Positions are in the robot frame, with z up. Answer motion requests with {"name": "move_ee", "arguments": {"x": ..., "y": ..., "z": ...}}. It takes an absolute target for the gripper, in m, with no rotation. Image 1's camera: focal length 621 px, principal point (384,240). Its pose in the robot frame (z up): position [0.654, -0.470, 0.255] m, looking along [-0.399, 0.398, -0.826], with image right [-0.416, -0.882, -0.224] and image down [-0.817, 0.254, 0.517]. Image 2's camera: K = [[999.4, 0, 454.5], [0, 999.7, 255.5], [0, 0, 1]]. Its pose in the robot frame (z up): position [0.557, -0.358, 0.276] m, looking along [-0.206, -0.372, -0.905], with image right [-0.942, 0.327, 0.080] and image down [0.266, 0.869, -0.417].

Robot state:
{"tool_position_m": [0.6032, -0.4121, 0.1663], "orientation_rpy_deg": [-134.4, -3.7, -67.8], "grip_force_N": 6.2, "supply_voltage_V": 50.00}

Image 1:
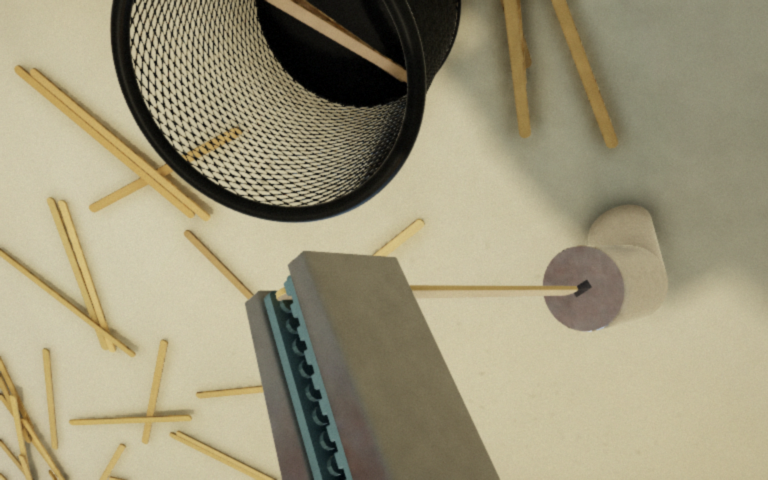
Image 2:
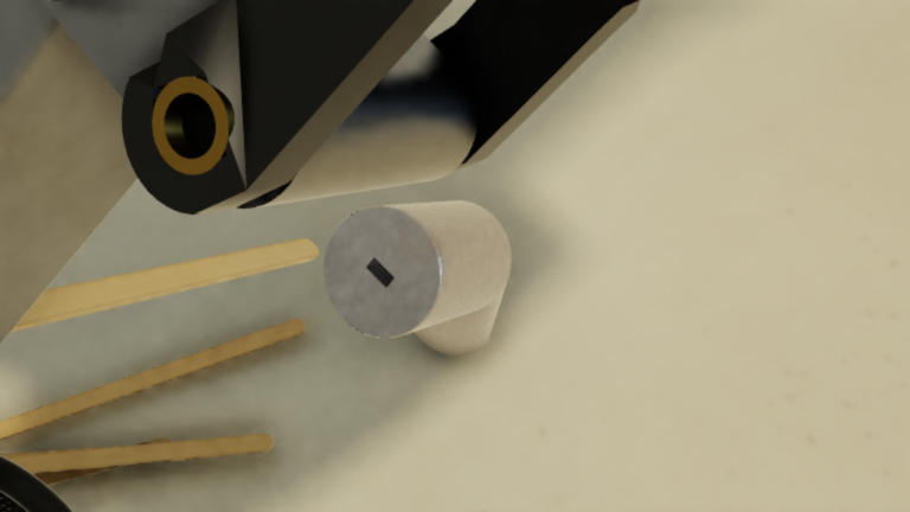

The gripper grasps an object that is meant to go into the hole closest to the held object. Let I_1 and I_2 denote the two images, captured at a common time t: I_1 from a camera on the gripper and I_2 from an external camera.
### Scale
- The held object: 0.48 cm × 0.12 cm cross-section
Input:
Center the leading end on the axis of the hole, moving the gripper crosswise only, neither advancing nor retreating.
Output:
{"name": "move_ee", "arguments": {"x": 0.6028, "y": -0.4050, "z": 0.1640}}
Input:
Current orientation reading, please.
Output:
[-134.4, -3.7, -67.8]
